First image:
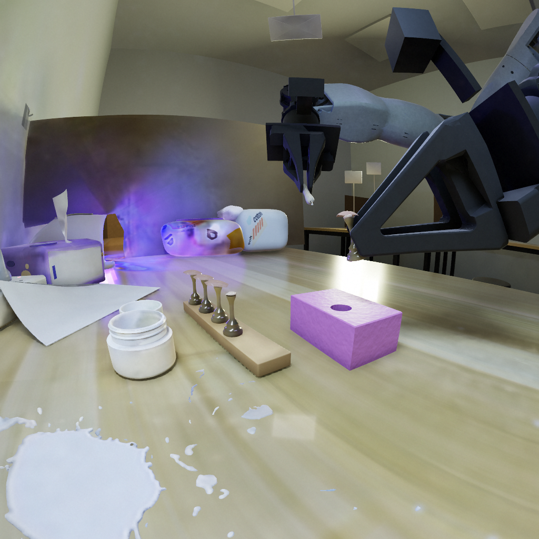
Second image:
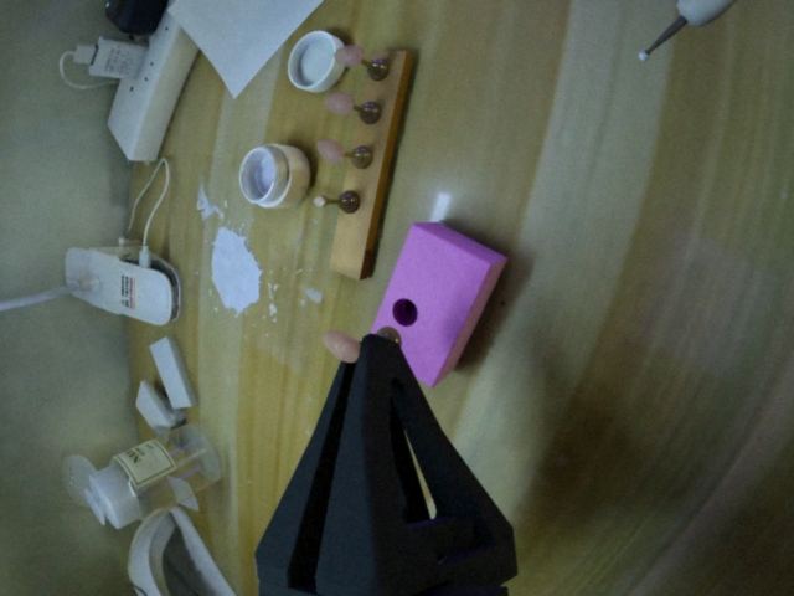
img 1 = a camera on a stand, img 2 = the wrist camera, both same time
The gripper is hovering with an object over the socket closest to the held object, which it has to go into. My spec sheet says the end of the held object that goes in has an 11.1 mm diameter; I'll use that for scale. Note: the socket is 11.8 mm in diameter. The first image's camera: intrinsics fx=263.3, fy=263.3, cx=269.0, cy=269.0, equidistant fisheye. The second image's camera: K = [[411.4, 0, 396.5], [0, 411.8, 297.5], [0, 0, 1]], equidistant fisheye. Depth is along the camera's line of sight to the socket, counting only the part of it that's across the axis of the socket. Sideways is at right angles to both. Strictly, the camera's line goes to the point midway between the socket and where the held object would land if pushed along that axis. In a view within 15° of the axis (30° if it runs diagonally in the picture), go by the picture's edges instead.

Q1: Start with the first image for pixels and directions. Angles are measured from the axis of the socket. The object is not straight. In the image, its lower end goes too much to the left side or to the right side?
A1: right
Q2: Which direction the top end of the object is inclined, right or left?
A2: It is inclined to the left.
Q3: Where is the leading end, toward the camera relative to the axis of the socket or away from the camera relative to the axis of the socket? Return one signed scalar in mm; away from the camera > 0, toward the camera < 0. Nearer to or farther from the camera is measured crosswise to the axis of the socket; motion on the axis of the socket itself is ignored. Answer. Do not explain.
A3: 5.6
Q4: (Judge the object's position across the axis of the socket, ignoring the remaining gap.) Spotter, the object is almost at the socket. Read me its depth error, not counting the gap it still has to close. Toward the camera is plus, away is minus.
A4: -5.6 mm
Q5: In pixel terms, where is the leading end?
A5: [357, 259]
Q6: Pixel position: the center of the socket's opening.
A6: [341, 307]
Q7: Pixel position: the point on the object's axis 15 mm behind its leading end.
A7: [351, 231]
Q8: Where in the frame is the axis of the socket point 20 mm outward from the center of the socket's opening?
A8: [343, 271]
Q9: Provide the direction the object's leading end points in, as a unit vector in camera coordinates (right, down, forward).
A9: [0.23, 0.96, 0.15]
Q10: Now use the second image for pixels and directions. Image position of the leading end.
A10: [389, 342]
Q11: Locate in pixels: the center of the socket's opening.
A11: [404, 312]
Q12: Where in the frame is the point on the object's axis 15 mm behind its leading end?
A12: [361, 345]
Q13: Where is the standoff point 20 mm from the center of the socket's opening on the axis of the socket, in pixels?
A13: [379, 323]
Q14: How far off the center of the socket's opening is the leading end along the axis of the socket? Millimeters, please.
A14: 26.2 mm
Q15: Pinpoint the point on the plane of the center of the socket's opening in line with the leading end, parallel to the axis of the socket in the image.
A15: [421, 324]
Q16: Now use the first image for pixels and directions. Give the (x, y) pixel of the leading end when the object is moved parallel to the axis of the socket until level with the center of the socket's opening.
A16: [354, 305]
